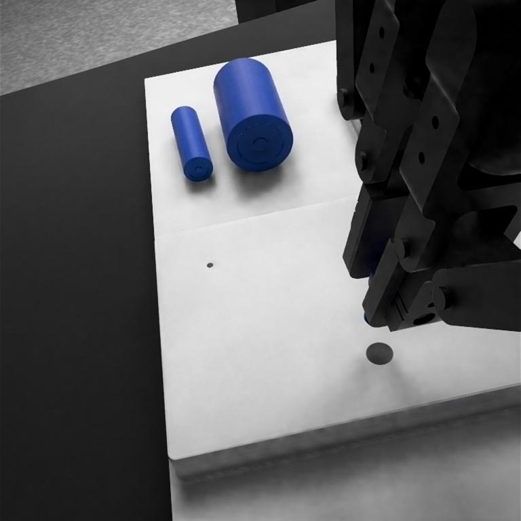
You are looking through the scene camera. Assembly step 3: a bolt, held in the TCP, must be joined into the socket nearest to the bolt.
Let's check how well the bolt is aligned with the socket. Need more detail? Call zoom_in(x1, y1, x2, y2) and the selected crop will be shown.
zoom_in(310, 270, 420, 380)
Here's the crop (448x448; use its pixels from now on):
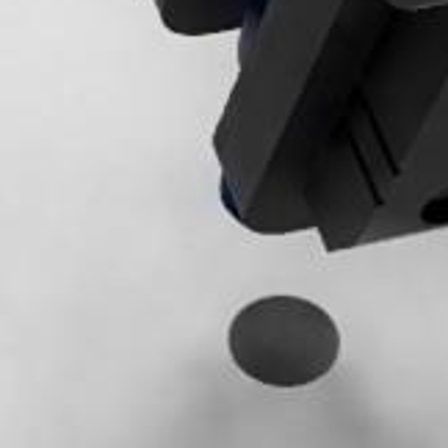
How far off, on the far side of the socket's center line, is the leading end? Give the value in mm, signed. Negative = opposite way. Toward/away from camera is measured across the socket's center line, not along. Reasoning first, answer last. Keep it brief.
Leading end at (268, 193), socket at (283, 340)
Gap along the axis ≈ 11.1 mm
Pushed straight in, it lands at (267, 273)
Its miss has a component of 65.6 px away from the camera
Scale that way ≈ 9.66 px/mm
Offset = 65.6 / 9.66 = 6.8 mm
Answer: +6.8
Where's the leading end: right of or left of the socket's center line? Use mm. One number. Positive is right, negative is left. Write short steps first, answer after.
Leading end at (268, 193), socket at (283, 340)
Gap along the axis ≈ 11.1 mm
Pushed straight in, it lands at (267, 273)
Its miss has a component of 17.8 px left
Scale that way ≈ 12.01 px/mm
Offset = 17.8 / 12.01 = 1.5 mm
Answer: -1.5
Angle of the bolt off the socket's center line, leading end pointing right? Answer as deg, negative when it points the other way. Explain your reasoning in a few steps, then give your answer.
Leading end at (268, 193)
10 mm back along its center line: (293, 132)
If it were straight, that would be at (269, 115)
The difference has a component of 23.7 px right
At about 12.82 px/mm, that's 23.7 / 12.82 = 1.8 mm
Its tail end leans asin(1.8 / 10) = 10° that way, so its leading end points left
Answer: -10
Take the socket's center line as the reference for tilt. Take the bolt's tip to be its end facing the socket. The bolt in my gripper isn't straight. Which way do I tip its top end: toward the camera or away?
Away from the camera.
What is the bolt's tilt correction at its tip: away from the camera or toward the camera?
The tip needs 8° toward the camera.
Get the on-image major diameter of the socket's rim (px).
109 px
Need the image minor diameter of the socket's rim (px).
88 px
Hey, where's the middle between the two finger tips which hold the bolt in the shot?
(333, 24)
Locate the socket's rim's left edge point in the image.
(229, 337)
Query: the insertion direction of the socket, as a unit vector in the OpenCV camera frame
[0.13, 0.69, 0.71]
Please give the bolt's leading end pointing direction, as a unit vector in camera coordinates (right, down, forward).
[-0.04, 0.56, 0.82]
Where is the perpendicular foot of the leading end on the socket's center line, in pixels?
(285, 260)
